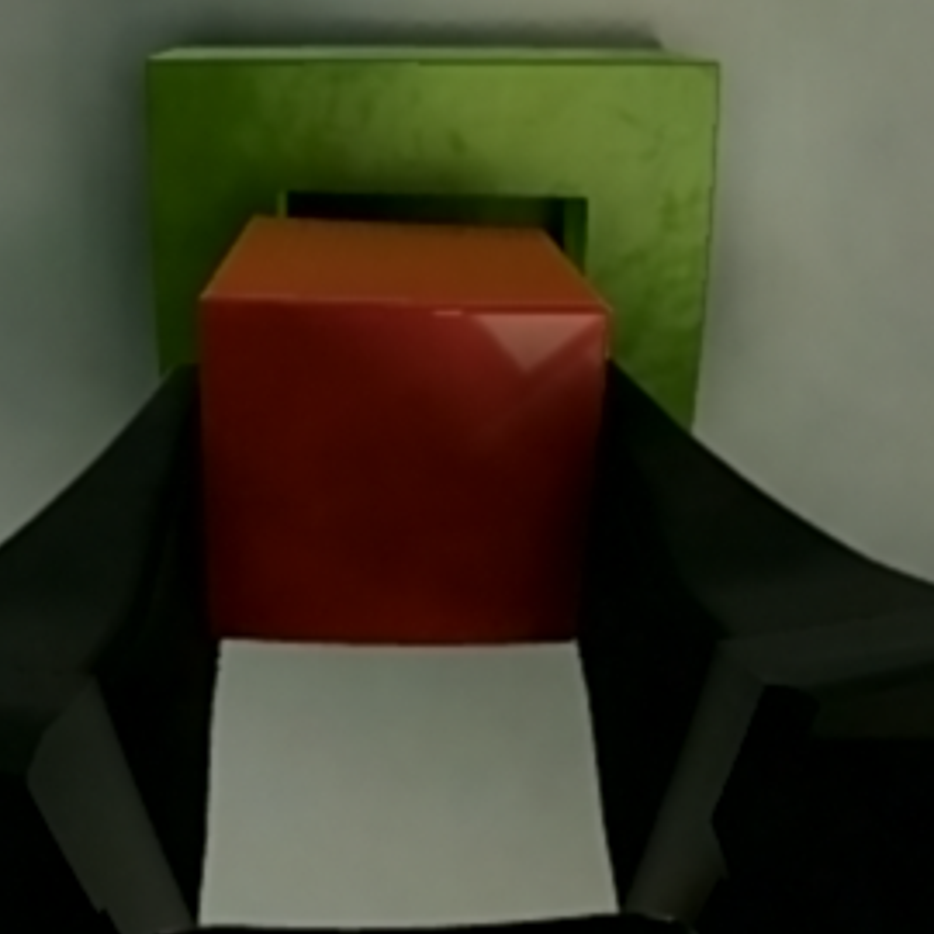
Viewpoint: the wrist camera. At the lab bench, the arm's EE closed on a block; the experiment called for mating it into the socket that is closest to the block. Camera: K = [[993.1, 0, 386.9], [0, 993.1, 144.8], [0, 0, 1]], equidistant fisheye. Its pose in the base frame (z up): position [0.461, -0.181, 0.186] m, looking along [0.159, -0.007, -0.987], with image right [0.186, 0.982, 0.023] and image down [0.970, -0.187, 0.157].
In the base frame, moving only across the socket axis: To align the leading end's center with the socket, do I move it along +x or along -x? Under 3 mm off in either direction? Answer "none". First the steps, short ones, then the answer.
Move right ≈ 5.8 mm, along [0.05, 1.00, 0.00]
Move to the far side ≈ 0.9 mm, along [1.00, -0.05, 0.00]
x: 5.8 × 0.05 + 0.9 × 1.0 = 1.2 mm
=> none

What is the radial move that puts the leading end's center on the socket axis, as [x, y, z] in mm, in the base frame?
[1.2, 5.7, 0.0]

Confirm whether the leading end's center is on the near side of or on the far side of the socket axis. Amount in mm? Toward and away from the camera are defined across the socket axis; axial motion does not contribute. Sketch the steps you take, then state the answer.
Leading end at [394, 362], socket at [431, 341]
Gap along the axis ≈ 8.8 mm
Pushed straight in, it lands at [392, 340]
Its miss has a component of 5.8 px to the near side
Scale that way ≈ 6.3 px/mm
Offset = 5.8 / 6.3 = 0.9 mm
=> 0.9 mm to the near side

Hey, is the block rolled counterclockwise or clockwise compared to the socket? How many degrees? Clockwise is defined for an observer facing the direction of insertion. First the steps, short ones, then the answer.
Across its leading end, its midline runs from [250, 357] to [536, 364]
Matched to the socket, that would run from [250, 361] to [537, 360]
So it's rolled about 2° clockwise
=> 2 deg clockwise

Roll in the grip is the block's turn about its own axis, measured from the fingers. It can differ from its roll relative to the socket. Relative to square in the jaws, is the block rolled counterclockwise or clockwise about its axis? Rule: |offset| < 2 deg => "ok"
clockwise

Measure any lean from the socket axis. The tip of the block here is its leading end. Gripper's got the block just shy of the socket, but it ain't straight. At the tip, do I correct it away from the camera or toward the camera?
Toward

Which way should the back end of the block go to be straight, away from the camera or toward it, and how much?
Away from the camera, 3 degrees.

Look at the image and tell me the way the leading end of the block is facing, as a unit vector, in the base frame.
[0.05, 0.00, -1.00]

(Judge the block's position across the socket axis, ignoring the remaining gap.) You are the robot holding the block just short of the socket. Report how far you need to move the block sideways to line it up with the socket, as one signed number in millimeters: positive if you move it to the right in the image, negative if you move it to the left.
+5.8 mm

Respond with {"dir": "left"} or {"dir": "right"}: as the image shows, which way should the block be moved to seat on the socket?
{"dir": "right"}
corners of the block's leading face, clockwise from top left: [249, 215], [545, 224], [525, 492], [250, 486]
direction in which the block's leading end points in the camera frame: [-0.01, -0.11, 0.99]
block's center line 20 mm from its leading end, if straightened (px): [398, 423]
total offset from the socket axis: 5.8 mm
